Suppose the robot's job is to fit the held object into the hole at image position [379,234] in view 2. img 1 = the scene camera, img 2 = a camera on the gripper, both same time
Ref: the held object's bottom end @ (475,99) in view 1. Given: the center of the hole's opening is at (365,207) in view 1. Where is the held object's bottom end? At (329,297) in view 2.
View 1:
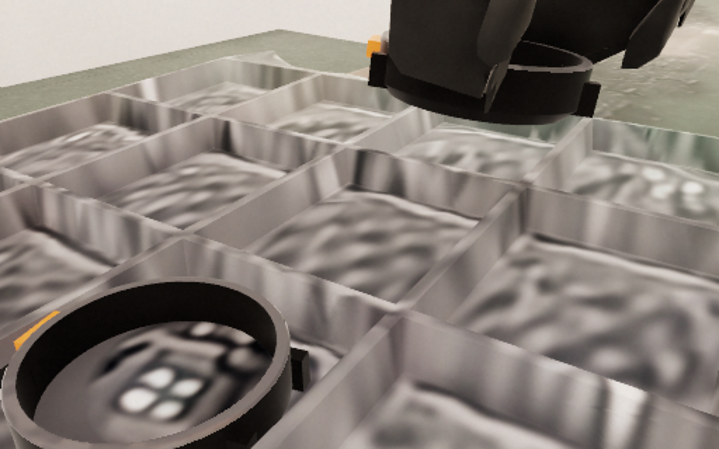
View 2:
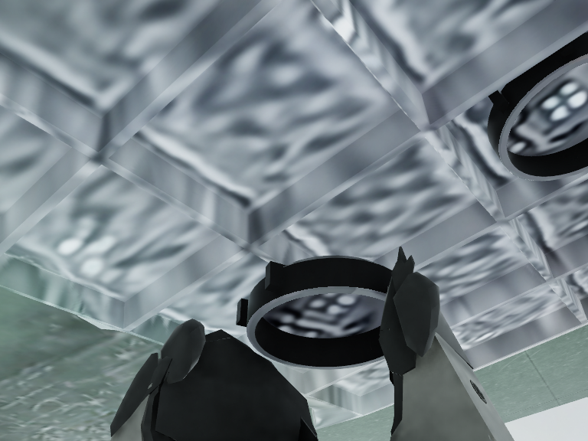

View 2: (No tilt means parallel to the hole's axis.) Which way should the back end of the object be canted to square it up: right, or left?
It should be canted right.
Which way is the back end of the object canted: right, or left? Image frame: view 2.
It's canted left.
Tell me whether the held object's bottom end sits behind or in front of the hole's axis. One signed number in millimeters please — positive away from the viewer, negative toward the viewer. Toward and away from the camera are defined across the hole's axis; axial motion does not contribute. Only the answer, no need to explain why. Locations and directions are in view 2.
-14.8
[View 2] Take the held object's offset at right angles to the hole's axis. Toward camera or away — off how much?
14.8 mm toward the camera.
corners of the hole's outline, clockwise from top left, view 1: (191,233), (346,147), (515,185), (396,304)
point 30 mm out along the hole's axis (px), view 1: (365,91)
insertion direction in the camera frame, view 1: [0.01, 0.89, 0.46]
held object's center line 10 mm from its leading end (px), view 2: (331,327)
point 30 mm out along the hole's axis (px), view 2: (404,308)
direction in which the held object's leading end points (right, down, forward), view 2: [-0.01, -0.76, 0.65]
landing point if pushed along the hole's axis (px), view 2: (313,224)
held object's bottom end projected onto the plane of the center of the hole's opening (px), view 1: (466,209)
